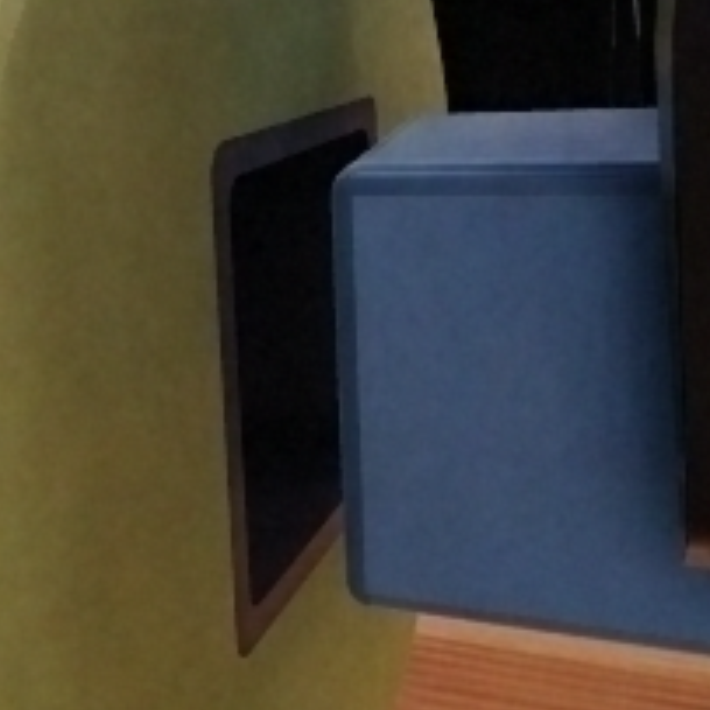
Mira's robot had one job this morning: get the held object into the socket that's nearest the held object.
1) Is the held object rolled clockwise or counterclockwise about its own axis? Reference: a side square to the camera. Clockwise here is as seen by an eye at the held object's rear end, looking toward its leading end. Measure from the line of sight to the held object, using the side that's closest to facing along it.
counterclockwise
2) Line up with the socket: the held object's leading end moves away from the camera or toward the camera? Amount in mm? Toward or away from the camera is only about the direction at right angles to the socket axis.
away, 4 mm
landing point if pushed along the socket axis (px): (300, 325)
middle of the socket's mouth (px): (316, 341)
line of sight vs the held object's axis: 79°
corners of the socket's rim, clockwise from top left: (227, 178), (368, 126), (379, 456), (250, 615)
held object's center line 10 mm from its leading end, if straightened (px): (519, 343)
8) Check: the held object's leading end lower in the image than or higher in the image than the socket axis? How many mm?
higher, 1 mm
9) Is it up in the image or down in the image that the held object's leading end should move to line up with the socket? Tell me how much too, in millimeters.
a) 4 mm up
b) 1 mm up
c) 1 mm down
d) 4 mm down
c
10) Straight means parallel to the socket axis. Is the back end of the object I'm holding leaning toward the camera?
No.
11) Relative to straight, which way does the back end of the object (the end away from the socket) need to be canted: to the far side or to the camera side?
Camera side
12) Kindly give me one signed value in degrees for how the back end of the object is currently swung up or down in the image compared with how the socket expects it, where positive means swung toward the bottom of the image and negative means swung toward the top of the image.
-2°
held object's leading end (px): (376, 331)
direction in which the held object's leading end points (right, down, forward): [-0.91, 0.00, 0.41]
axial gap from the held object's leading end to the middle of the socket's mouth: 6 mm
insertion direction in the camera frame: [-0.86, -0.02, 0.50]
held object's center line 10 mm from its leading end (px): (521, 339)
